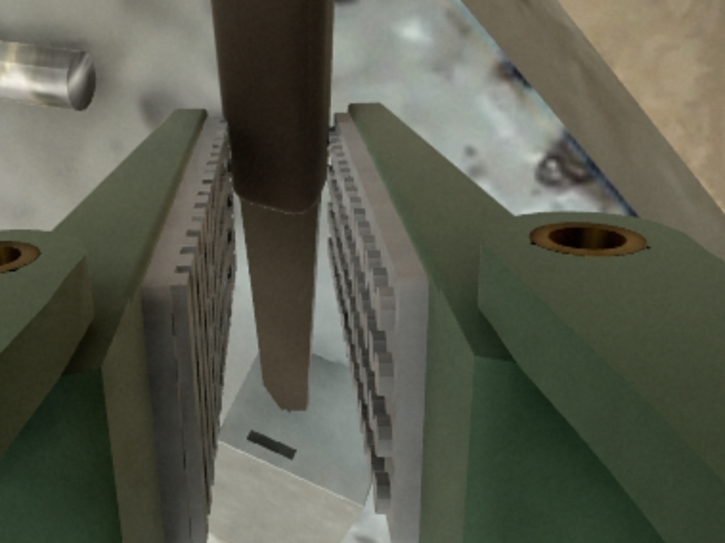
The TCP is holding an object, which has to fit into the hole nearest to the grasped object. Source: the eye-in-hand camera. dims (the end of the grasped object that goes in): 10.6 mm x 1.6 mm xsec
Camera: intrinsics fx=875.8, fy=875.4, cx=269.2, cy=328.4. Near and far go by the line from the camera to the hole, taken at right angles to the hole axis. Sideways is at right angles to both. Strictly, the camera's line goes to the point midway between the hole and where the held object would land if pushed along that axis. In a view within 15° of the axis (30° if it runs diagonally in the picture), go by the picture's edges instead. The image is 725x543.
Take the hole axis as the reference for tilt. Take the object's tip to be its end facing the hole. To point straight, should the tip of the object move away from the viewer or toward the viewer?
toward
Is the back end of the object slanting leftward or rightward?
It slants leftward.
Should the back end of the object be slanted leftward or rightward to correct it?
It should be slanted rightward.
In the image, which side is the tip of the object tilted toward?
Right
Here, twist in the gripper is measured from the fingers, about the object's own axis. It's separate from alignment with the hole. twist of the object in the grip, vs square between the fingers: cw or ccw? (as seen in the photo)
cw
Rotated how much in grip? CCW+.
-21.5°
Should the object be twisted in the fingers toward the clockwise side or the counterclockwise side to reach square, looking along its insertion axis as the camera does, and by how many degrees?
the counterclockwise side, 21.5 degrees
